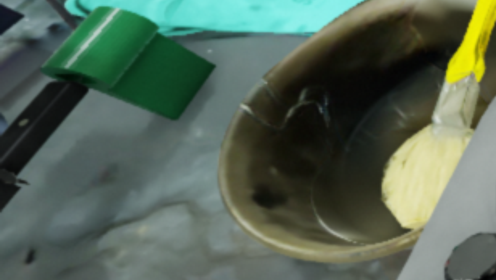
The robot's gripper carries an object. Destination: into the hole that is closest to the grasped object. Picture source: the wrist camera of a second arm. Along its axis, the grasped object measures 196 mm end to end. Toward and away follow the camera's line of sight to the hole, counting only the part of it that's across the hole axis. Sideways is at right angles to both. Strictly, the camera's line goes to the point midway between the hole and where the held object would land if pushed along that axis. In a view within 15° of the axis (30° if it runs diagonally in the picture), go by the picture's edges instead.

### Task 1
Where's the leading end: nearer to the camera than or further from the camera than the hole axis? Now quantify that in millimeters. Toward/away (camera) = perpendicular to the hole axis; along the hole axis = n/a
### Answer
Unclear from this view: probably between 5 mm nearer and 8 mm further. I'd look again from closer, or from another side.
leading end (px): (72, 83)
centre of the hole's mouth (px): (76, 78)
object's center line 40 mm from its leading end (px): (20, 142)
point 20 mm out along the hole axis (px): (51, 107)

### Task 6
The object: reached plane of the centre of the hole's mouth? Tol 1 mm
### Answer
no
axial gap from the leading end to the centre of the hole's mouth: 3 mm
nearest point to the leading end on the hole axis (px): (72, 83)
